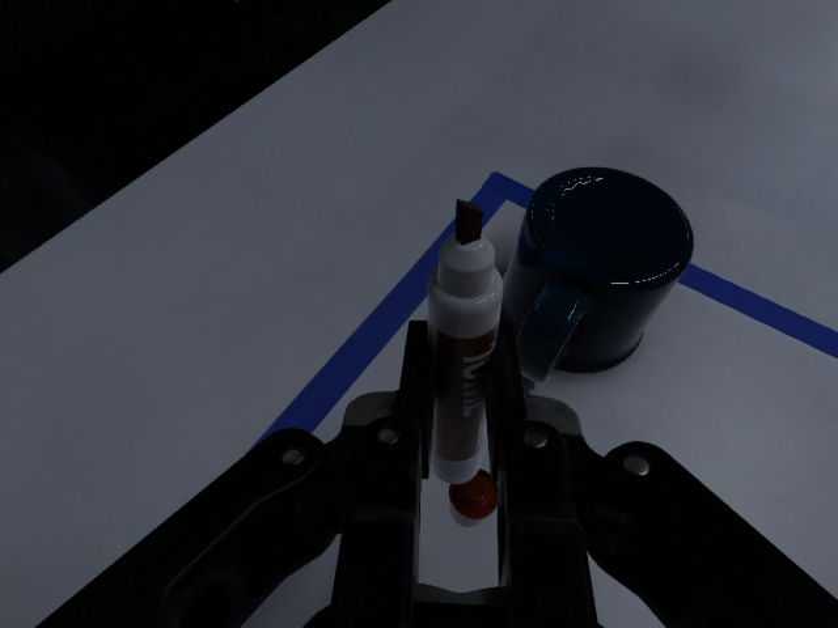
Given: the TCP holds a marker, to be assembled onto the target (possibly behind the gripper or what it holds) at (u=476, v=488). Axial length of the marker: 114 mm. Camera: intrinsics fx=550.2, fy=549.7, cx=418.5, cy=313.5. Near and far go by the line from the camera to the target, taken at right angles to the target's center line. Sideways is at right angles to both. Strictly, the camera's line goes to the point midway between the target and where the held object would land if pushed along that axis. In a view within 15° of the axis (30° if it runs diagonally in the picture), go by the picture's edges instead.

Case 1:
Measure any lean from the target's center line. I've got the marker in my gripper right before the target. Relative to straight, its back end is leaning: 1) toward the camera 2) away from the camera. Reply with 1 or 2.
2
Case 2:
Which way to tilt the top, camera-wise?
Toward the camera.
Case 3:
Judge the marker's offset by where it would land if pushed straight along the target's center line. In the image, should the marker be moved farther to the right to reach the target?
Yes
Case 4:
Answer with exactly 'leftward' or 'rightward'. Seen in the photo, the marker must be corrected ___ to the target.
rightward
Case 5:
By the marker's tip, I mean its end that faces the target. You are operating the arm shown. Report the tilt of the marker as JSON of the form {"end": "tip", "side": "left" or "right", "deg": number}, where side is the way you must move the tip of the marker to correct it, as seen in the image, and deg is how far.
{"end": "tip", "side": "left", "deg": 5}
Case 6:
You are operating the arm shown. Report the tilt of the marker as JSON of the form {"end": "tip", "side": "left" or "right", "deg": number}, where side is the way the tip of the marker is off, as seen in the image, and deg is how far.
{"end": "tip", "side": "right", "deg": 5}
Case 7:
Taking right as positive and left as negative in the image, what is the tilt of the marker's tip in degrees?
5°
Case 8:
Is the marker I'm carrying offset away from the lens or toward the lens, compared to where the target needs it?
It's offset away from the lens.
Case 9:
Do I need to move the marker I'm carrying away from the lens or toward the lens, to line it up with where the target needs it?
I need to move it toward the lens.
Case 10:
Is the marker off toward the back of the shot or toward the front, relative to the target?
Toward the back
